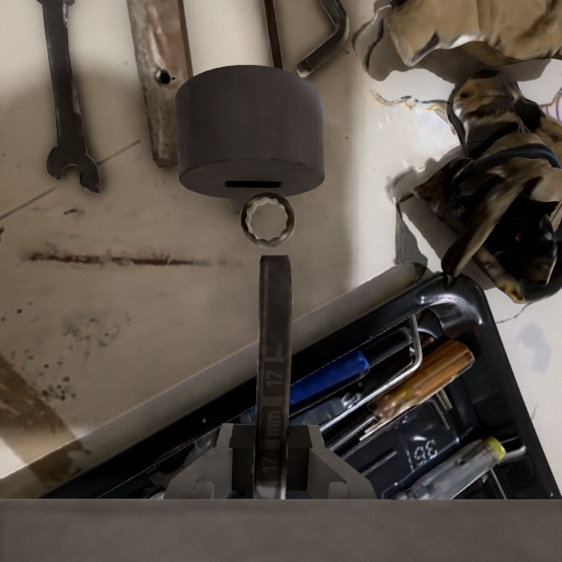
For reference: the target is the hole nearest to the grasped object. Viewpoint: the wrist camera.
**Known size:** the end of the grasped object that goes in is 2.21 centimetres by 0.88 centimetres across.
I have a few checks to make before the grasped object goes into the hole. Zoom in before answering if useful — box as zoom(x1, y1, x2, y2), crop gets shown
zoom(140, 140, 400, 400)
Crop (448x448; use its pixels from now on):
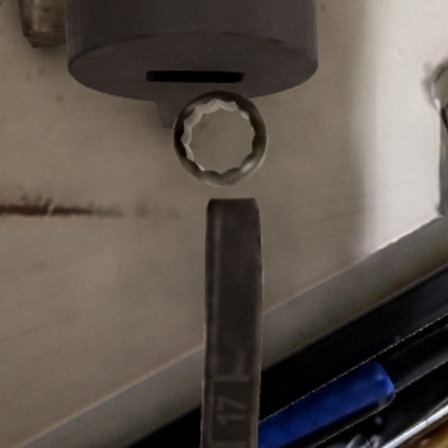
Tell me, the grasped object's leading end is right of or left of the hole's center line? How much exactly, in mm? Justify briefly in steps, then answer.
Leading end at (221, 92), hole at (195, 77)
Gap along the axis ≈ 4.8 mm
Pushed straight in, it lands at (220, 71)
Its miss has a component of 25.0 px right
Scale that way ≈ 4.2 px/mm
Offset = 25.0 / 4.2 = 6.0 mm
So: Right, 6.0 mm
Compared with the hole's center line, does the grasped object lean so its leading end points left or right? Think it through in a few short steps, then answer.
Leading end at (221, 92)
50 mm back along its center line: (216, 303)
If it were straight, that would be at (229, 302)
The difference has a component of 12.9 px left
At about 4.16 px/mm, that's 12.9 / 4.16 = 3.1 mm
Its rear end leans asin(3.1 / 50) = 4° that way, so its leading end points right
So: Right
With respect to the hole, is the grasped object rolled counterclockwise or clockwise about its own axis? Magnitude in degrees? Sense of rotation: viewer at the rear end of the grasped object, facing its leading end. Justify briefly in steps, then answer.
Across its leading end, its midline runs from (198, 92) to (244, 92)
Matched to the hole, that would run from (198, 90) to (244, 94)
So it's rolled about 16° counterclockwise
So: Counterclockwise, 16 degrees
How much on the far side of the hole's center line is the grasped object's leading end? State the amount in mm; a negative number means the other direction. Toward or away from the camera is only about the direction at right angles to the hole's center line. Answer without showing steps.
-4.5
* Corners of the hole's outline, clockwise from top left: (146, 70), (247, 71), (240, 83), (146, 82)
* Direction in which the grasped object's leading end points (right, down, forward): [0.03, -1.00, -0.05]
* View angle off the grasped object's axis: 76 degrees
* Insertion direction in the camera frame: [-0.04, -1.00, -0.07]
